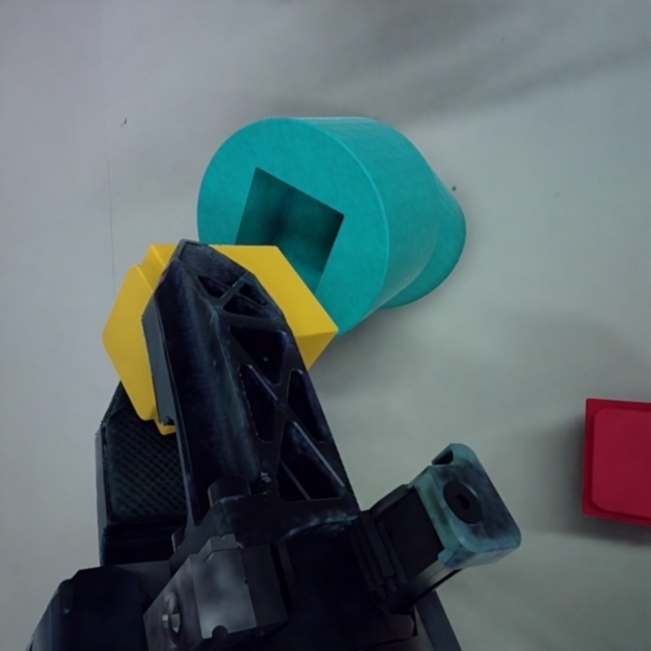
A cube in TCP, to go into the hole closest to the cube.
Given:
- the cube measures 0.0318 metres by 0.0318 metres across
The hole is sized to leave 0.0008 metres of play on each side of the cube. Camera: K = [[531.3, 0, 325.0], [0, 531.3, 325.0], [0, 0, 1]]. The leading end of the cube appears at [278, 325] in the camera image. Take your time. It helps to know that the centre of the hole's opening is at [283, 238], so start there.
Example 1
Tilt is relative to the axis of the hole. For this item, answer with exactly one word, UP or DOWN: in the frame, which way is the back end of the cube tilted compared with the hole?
UP
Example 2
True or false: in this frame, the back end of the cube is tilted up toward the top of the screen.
True
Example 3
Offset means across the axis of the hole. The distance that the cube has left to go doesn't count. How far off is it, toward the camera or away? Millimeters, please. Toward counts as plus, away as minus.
+2.6 mm
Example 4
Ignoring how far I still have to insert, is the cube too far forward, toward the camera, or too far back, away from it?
It's too far forward.
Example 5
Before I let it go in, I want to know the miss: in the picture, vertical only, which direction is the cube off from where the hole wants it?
Down
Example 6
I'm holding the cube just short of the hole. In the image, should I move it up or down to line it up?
up
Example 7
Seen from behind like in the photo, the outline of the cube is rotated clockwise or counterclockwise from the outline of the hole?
clockwise
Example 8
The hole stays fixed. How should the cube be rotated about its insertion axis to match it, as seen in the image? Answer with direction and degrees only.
counterclockwise 13 degrees
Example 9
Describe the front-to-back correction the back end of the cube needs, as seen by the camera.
Leaning toward the camera
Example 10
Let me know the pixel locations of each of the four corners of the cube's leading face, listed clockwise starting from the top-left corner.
[275, 244], [339, 329], [281, 403], [229, 322]
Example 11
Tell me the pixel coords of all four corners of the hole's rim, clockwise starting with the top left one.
[256, 166], [345, 215], [309, 307], [230, 258]
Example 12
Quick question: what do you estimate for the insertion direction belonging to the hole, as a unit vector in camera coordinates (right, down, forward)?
[0.47, -0.33, 0.82]
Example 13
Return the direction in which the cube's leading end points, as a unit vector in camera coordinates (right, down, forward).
[0.67, -0.10, 0.74]
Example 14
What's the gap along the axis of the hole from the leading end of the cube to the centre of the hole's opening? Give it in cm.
2.43 cm
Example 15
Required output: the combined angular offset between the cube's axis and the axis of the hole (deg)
18 deg
